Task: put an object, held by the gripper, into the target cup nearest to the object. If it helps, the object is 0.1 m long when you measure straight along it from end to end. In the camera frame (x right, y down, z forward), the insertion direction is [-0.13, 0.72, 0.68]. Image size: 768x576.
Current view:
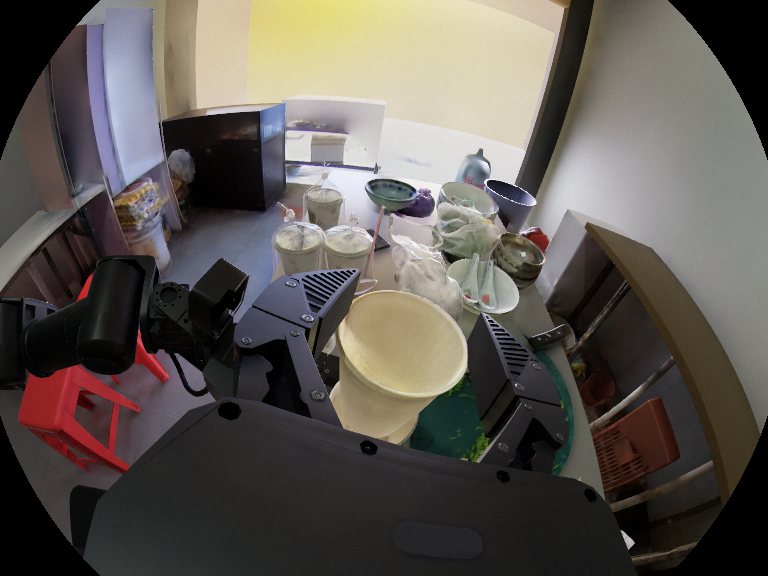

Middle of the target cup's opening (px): [373, 407]
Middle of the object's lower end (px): [372, 409]
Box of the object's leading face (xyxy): [341, 383, 402, 438]
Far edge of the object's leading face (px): [379, 385]
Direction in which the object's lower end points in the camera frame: [-0.22, 0.76, 0.62]
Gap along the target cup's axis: 3.9 mm
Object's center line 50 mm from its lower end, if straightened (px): [379, 384]
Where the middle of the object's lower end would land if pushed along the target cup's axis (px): [372, 411]

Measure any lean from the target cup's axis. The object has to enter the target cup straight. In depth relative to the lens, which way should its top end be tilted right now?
Toward the lens

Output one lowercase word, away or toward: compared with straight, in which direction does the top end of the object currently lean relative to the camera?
away

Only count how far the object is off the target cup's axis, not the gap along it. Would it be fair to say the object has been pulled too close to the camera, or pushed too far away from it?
pulled

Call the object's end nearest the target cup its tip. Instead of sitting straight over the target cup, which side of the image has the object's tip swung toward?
Left

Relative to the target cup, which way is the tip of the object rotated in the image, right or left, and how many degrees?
Left, 4 degrees
